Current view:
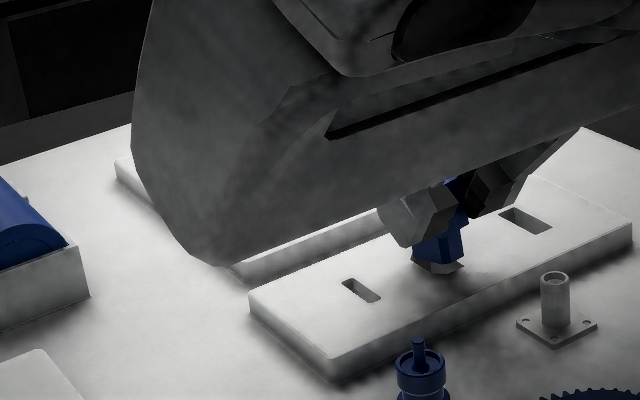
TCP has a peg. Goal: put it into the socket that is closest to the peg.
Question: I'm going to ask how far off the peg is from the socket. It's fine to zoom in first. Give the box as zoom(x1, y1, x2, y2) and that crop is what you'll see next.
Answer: zoom(390, 220, 500, 330)
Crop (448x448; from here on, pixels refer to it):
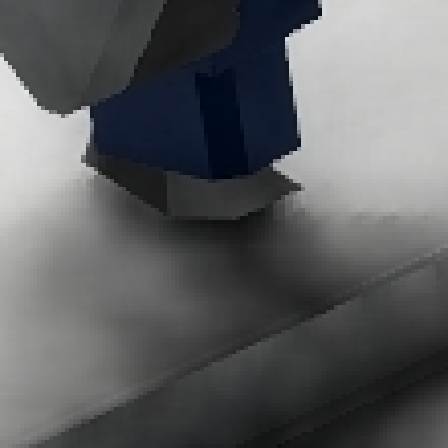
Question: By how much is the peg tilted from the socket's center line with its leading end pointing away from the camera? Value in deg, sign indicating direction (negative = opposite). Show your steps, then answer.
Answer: Leading end at (189,146)
10 mm back along its center line: (169,27)
If it were straight, that would be at (179,32)
The difference has a component of 7.3 px further from the camera
At about 6.32 px/mm, that's 7.3 / 6.32 = 1.2 mm
Its back end leans asin(1.2 / 10) = 7° that way, so its leading end points nearer to the camera
=> -7
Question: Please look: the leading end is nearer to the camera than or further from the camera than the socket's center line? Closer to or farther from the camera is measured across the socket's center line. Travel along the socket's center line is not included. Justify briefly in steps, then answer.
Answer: Leading end at (189,146), socket at (178,164)
Gap along the axis ≈ 2.7 mm
Pushed straight in, it lands at (191,176)
Its miss has a component of 13.2 px nearer to the camera
Scale that way ≈ 6.54 px/mm
Offset = 13.2 / 6.54 = 2.0 mm
=> Nearer
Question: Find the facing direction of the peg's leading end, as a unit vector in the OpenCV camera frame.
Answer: [0.18, 0.92, 0.34]
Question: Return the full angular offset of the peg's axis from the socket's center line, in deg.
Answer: 8
